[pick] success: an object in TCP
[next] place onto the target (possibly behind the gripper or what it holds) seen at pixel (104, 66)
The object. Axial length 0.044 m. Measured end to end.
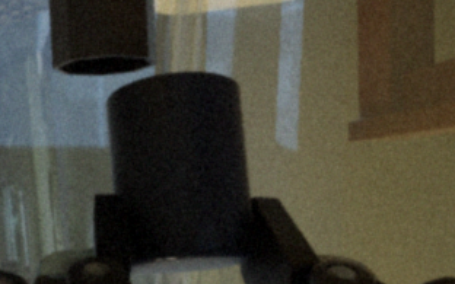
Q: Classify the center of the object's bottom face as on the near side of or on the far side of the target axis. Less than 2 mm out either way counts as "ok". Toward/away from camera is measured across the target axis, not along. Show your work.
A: Leading end at (172, 98), target at (104, 66)
Gap along the axis ≈ 11.5 mm
Pushed straight on, it lands at (170, 53)
Its miss has a component of 7.9 px to the near side
Scale that way ≈ 0.73 px/mm
Offset = 7.9 / 0.73 = 10.8 mm
=> Near side
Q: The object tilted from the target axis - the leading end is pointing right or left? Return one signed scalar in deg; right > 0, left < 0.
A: -2
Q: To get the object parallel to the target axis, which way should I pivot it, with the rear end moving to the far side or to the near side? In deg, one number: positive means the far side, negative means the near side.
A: 13
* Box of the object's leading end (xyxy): [106, 71, 240, 121]
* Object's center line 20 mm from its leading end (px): (178, 173)
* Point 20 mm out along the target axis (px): (108, 138)
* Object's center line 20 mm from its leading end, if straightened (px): (175, 175)
